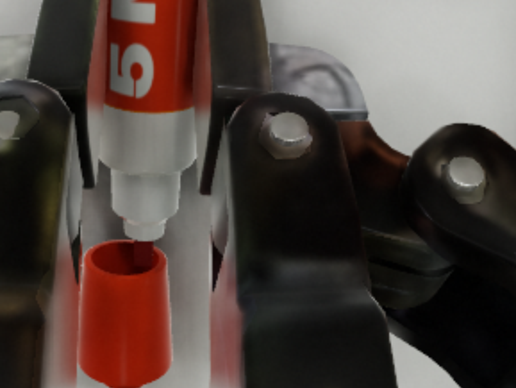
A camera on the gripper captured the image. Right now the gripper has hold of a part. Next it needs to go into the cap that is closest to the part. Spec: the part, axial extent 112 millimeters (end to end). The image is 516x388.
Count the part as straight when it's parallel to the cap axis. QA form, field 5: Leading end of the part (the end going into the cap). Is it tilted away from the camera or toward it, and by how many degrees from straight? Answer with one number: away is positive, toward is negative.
2°
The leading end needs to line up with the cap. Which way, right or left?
Left
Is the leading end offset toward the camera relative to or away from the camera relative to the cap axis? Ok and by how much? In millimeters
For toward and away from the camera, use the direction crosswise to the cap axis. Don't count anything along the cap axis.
Toward, 2.1 mm
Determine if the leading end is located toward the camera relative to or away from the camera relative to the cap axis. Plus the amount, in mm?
Toward, 2.1 mm
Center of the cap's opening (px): (125, 258)
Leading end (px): (143, 261)
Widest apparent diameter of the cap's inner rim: 68 px
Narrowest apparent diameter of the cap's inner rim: 33 px
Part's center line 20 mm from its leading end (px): (146, 159)
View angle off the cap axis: 60°
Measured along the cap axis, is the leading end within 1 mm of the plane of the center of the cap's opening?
Yes
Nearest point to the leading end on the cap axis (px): (125, 255)
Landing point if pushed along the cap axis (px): (143, 264)
